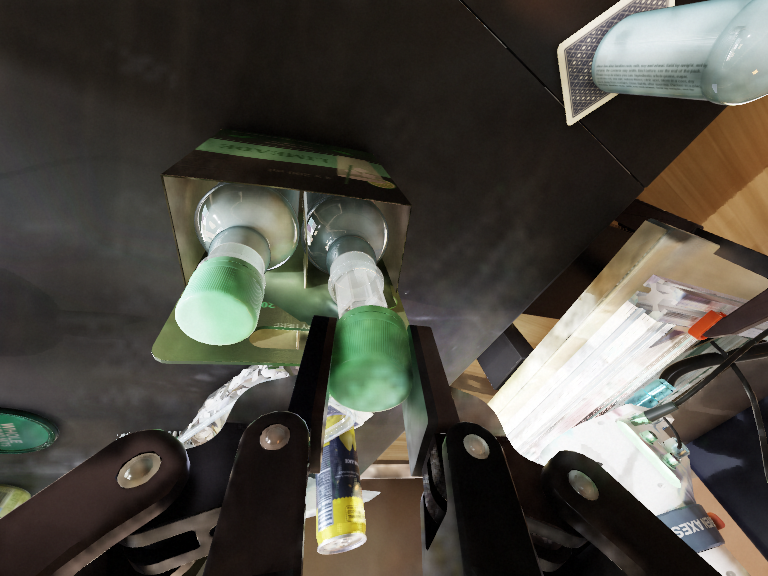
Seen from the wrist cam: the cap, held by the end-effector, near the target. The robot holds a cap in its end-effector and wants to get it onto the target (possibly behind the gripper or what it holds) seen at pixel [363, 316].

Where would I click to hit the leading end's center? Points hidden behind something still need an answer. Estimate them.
[370, 333]
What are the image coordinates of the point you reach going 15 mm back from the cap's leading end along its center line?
[370, 366]
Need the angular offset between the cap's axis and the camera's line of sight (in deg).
42
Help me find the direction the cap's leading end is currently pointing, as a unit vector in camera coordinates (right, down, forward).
[-0.03, -0.54, 0.84]
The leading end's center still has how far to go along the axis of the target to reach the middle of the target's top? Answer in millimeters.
14 mm
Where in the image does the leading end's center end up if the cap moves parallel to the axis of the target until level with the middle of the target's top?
[364, 306]
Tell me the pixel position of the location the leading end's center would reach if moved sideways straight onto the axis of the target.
[369, 343]
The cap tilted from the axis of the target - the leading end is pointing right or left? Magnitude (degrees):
9° right
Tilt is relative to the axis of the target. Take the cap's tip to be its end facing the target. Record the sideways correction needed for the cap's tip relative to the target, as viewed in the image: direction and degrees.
Left, 9°
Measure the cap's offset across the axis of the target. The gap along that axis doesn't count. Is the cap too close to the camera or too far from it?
Too close
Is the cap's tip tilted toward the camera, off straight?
No.
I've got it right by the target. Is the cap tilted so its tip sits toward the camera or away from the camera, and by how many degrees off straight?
Tip away from the camera, 6°
